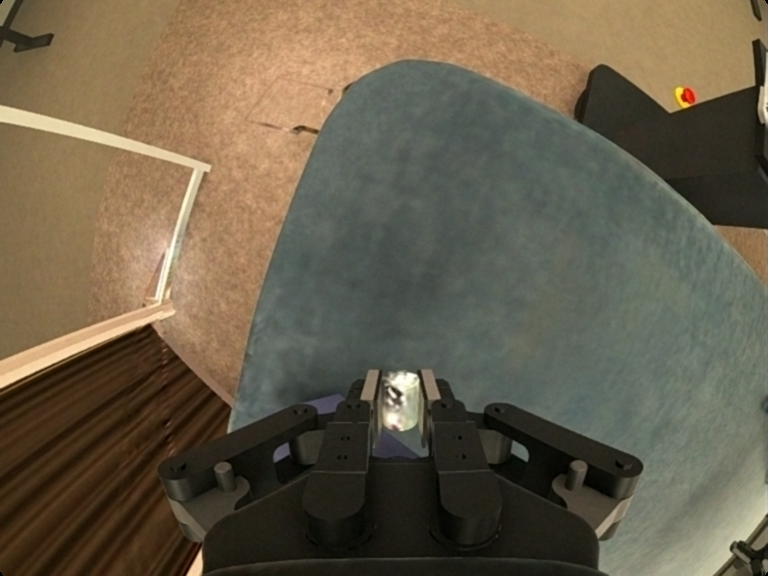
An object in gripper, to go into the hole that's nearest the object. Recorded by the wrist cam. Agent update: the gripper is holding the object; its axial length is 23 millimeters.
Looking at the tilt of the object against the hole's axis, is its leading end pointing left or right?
Right

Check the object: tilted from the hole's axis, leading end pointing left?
No

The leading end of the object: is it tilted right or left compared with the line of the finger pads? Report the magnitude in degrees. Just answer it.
0°

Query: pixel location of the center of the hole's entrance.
x=399, y=466

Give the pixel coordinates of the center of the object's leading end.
x=400, y=419

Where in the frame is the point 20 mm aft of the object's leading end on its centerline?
x=400, y=384

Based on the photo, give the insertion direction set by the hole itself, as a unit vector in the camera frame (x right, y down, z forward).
[-0.06, 0.98, 0.19]

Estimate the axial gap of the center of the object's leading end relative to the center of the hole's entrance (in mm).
30.6 mm

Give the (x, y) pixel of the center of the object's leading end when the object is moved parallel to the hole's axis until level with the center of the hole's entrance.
x=395, y=467

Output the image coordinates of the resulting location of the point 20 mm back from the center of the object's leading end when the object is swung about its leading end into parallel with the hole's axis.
x=403, y=382
